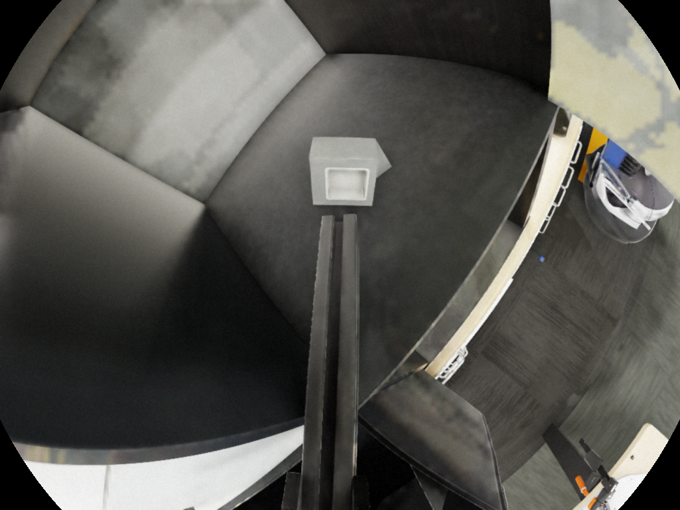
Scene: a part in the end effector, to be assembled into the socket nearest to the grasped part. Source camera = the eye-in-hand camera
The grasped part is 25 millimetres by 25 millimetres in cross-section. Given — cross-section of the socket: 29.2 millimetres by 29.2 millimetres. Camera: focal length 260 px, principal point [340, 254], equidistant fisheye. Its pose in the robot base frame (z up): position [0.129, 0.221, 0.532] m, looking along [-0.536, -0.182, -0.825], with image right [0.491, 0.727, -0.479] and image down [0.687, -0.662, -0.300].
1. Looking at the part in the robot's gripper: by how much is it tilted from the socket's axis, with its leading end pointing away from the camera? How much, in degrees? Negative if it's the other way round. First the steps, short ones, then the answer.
If it were straight, the part would be seen about 49° from end-on
It's seen about 49° from end-on
Its back end leans 49 - 49 = 0°
Answer: 0
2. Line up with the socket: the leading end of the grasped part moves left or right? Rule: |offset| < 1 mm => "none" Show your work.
Leading end at [340, 226], socket at [346, 184]
Gap along the axis ≈ 27.4 mm
Pushed straight in, it lands at [341, 200]
Its miss has a component of 5.1 px left
Scale that way ≈ 1.26 px/mm
Offset = 5.1 / 1.26 = 4.0 mm
Answer: right
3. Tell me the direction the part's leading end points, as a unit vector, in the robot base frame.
[-0.85, 0.47, -0.24]
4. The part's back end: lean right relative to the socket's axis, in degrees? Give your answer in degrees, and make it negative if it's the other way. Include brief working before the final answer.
Leading end at [340, 226]
50 mm back along its center line: [338, 285]
If it were straight, that would be at [339, 285]
The difference has a component of 1.3 px left
At about 1.57 px/mm, that's 1.3 / 1.57 = 0.8 mm
Its back end leans asin(0.8 / 50) = 1° that way, so its leading end points right
Answer: -1
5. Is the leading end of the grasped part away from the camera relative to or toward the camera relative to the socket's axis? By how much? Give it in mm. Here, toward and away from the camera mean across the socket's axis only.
17.3 mm away
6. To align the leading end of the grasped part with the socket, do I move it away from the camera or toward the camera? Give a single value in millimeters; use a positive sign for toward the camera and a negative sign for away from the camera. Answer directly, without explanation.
17.3
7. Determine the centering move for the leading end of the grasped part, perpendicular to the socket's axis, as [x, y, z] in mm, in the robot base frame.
[3.0, 11.9, 12.9]
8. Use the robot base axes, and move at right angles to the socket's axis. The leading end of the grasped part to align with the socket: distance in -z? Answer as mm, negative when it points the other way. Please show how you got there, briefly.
Move right ≈ 4.1 mm, along [0.51, 0.72, -0.47]
Move away from the camera ≈ -17.3 mm, along [-0.06, -0.52, -0.85]
z: 4.1 × -0.47 + -17.3 × -0.85 = 12.8 mm
Answer: -12.8
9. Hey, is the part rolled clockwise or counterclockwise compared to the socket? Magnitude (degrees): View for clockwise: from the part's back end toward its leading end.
8 deg counterclockwise
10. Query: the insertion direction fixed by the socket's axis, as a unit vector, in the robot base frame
[-0.86, 0.46, -0.22]
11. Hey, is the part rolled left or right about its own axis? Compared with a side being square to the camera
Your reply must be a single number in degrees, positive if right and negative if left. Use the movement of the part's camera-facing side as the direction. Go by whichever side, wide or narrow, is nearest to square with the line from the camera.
-9
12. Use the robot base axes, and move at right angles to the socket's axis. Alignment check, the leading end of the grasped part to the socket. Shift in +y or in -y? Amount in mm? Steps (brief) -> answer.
Move right ≈ 4.1 mm, along [0.51, 0.72, -0.47]
Move away from the camera ≈ -17.3 mm, along [-0.06, -0.52, -0.85]
y: 4.1 × 0.72 + -17.3 × -0.52 = 11.9 mm
Answer: 11.9 mm +y
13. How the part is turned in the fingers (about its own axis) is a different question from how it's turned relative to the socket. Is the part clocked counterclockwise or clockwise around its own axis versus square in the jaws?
counterclockwise
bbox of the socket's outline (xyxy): [327, 169, 367, 198]
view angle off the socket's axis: 40 deg
